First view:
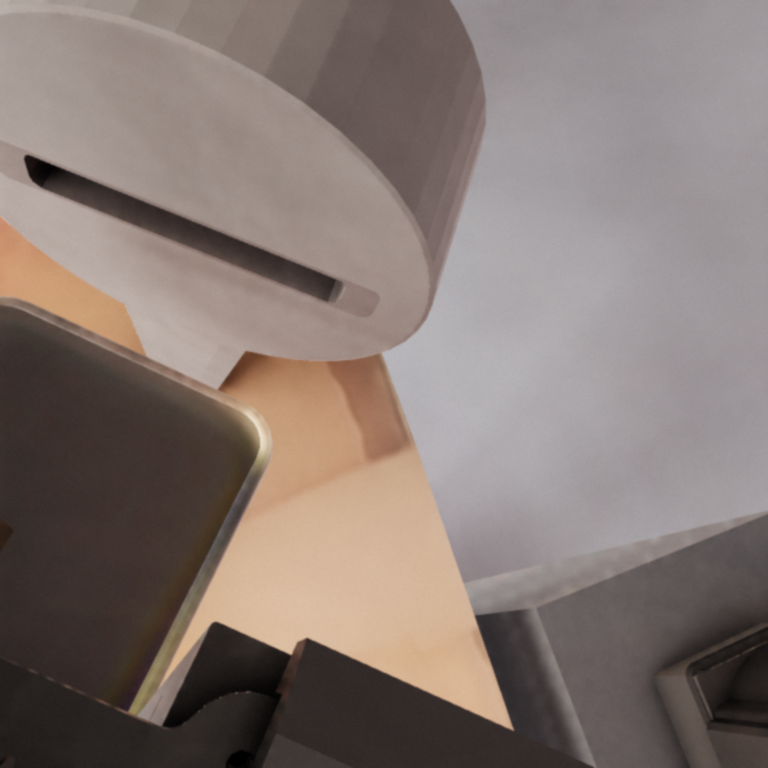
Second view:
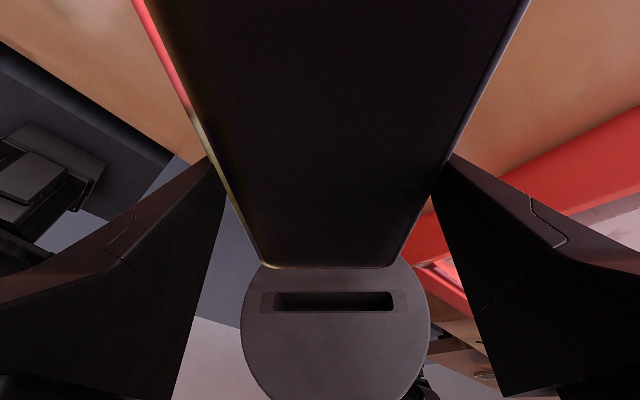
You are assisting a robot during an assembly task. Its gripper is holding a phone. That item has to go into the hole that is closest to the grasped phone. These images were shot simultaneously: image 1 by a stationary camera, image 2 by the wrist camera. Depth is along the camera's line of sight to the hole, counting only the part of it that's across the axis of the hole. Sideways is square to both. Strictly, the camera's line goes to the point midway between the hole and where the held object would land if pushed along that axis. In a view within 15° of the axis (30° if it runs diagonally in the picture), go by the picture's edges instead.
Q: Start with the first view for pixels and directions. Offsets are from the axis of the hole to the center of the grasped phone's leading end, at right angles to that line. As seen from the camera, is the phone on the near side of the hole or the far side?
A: far
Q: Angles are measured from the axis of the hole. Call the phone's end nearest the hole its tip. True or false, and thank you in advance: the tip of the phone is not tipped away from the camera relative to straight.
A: False
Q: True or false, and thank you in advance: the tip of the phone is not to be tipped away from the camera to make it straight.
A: True
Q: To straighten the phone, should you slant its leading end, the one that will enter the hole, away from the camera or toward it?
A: toward
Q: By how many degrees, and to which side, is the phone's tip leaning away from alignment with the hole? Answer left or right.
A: 7 degrees, right
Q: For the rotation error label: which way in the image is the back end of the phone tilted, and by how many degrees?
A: Left, 7°
